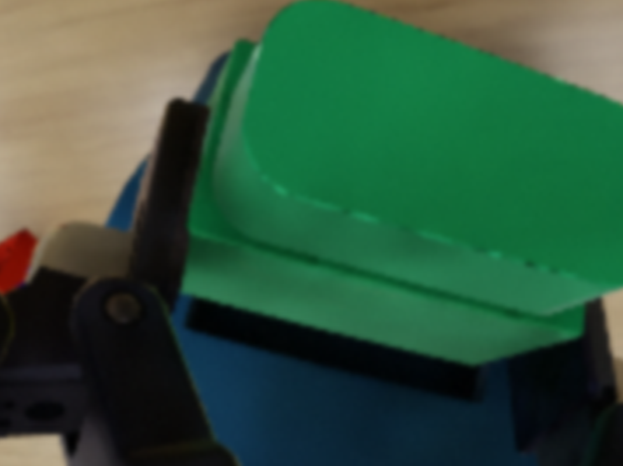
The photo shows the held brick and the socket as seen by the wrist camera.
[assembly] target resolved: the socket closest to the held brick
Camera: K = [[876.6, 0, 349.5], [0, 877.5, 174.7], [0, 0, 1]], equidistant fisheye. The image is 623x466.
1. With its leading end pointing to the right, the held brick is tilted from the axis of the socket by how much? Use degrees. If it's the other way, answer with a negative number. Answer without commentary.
-13
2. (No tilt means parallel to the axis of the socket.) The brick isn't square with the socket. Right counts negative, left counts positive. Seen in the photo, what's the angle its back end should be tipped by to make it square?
13°
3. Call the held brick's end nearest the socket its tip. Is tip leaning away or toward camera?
away
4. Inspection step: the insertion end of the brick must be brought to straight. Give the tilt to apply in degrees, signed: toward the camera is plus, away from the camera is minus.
3°
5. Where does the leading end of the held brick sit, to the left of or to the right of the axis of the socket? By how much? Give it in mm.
Left, 5.3 mm
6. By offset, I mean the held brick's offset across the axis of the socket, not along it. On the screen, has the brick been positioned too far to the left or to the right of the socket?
It has been positioned too far to the left.
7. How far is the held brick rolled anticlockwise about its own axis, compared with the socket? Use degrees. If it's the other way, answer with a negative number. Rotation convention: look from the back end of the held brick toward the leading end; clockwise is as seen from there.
+4
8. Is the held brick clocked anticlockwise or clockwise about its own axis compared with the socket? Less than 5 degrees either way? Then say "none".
none
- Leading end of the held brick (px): [338, 249]
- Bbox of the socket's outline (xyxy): [182, 187, 508, 404]
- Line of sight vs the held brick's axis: 23 degrees
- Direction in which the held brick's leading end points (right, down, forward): [-0.32, 0.31, 0.90]
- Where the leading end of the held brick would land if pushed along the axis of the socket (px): [325, 293]
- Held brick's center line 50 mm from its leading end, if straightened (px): [377, 118]
